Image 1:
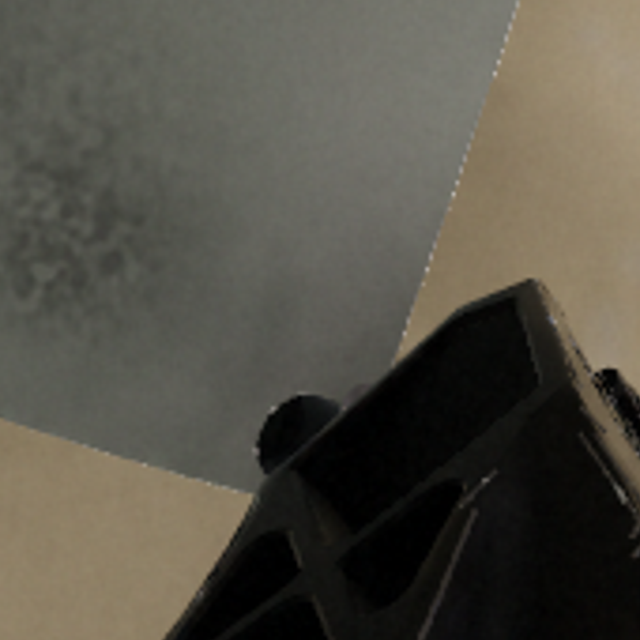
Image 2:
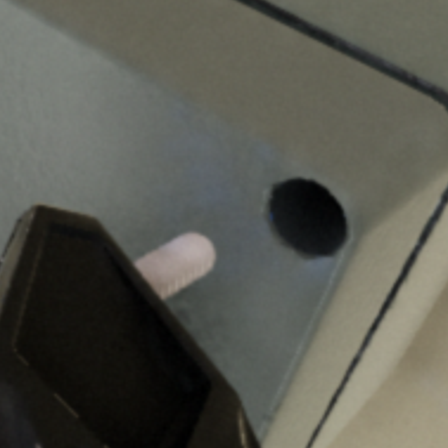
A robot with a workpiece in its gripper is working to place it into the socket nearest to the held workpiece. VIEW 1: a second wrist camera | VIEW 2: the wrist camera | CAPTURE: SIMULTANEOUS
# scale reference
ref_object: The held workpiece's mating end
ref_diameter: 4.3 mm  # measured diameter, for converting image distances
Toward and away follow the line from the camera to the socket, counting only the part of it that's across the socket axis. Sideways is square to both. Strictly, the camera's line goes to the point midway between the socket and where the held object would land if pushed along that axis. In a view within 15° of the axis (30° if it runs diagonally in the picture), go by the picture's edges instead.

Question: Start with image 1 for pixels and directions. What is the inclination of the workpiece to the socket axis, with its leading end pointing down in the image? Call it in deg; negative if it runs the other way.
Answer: 5
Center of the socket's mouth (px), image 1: [306, 445]
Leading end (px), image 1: [360, 409]
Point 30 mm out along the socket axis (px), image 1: [518, 563]
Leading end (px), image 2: [200, 250]
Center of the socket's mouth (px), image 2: [304, 219]
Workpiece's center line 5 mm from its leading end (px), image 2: [165, 271]
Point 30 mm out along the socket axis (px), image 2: [99, 384]
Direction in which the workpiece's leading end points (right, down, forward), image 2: [0.74, -0.38, 0.55]
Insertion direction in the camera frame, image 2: [0.70, -0.45, 0.56]
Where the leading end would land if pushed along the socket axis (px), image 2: [255, 209]
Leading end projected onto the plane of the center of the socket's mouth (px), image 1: [306, 382]

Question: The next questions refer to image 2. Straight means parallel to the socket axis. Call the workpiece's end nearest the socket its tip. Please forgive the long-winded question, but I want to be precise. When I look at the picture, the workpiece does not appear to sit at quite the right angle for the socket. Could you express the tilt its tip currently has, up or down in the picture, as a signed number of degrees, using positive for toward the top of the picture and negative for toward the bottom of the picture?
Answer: -5°

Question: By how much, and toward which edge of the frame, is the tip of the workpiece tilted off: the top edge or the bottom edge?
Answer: 5° toward the bottom edge

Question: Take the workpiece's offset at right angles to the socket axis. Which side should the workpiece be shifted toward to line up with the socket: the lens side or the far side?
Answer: the lens side

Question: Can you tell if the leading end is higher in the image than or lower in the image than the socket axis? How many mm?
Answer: 4 mm higher

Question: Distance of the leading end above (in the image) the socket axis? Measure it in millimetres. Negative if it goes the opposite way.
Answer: 4
